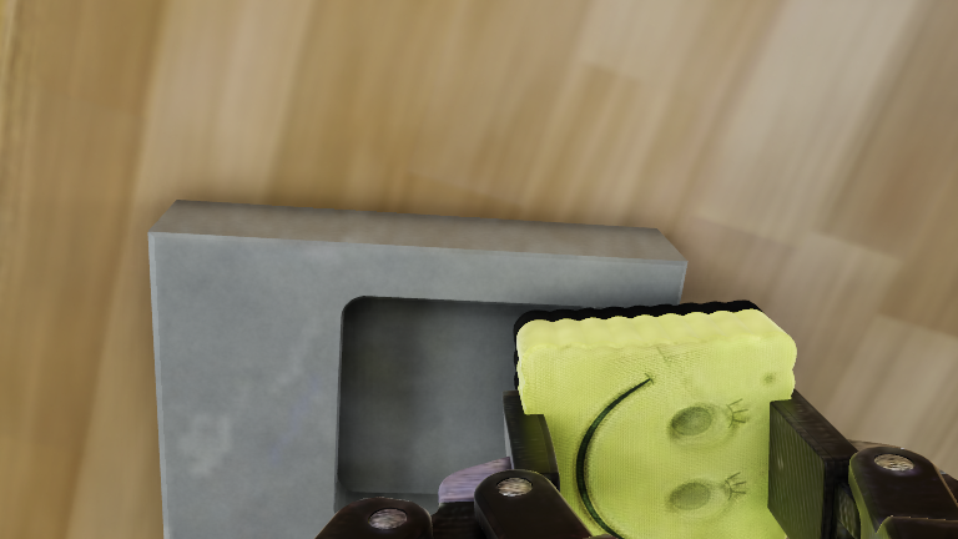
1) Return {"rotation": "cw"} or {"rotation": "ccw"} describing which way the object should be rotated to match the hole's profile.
{"rotation": "cw"}

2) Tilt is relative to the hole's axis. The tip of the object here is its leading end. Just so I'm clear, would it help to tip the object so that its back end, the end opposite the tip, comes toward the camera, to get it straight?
No

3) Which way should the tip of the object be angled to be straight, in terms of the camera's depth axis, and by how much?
Toward the camera, 7°

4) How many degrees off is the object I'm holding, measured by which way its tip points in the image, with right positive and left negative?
2°

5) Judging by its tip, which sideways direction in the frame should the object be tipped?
Left

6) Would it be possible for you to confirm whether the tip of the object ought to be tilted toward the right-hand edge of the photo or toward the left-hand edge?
It ought to be tilted toward the left-hand edge.

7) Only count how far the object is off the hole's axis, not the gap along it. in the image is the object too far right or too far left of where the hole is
too far right

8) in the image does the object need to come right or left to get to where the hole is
left

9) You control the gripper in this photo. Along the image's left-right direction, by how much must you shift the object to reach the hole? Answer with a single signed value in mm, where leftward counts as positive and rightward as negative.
+34 mm
